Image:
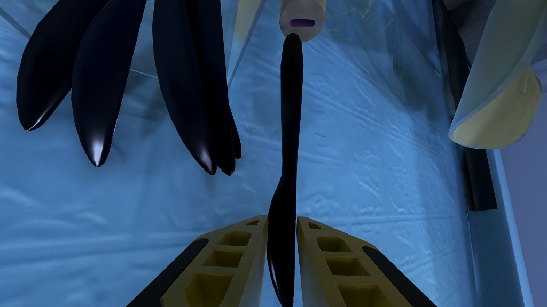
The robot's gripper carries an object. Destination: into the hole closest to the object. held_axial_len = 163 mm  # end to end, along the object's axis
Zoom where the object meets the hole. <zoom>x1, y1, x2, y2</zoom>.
<zoom>240, 0, 380, 140</zoom>
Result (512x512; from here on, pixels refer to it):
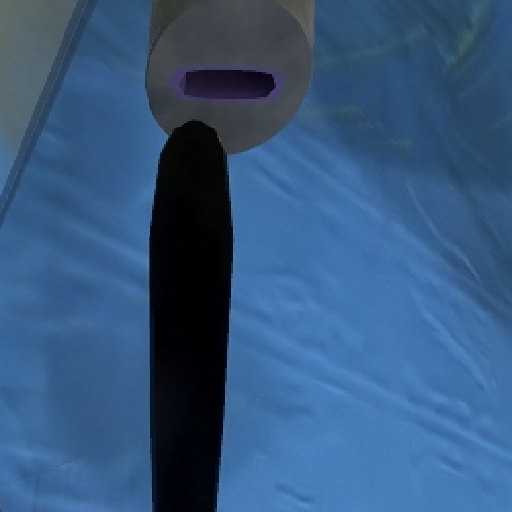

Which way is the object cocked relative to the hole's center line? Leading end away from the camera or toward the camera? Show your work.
If it were straight, the object would be seen about 42° from end-on
It's seen about 50° from end-on
Its rear end leans 50 - 42 = 8° away from the camera, so its leading end points toward the camera
Answer: toward

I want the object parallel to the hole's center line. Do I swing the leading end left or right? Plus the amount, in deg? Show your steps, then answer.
Leading end at [194, 126]
50 mm back along its center line: [179, 417]
If it were straight, that would be at [180, 399]
The difference has a component of 1.7 px left
At about 6.38 px/mm, that's 1.7 / 6.38 = 0.3 mm
Its rear end leans asin(0.3 / 50) = 0° that way
Answer: 0°

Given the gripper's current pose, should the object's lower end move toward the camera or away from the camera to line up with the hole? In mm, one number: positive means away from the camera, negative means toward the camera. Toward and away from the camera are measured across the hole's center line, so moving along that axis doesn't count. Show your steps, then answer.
Leading end at [194, 126], hole at [226, 84]
Gap along the axis ≈ 7.7 mm
Pushed straight in, it lands at [196, 88]
Its miss has a component of 2.4 px away from the camera
Scale that way ≈ 5.81 px/mm
Offset = 2.4 / 5.81 = 0.4 mm
Answer: -0.4

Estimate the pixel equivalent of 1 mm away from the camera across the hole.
5.9

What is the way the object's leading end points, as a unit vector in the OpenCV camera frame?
[0.06, -1.00, 0.05]
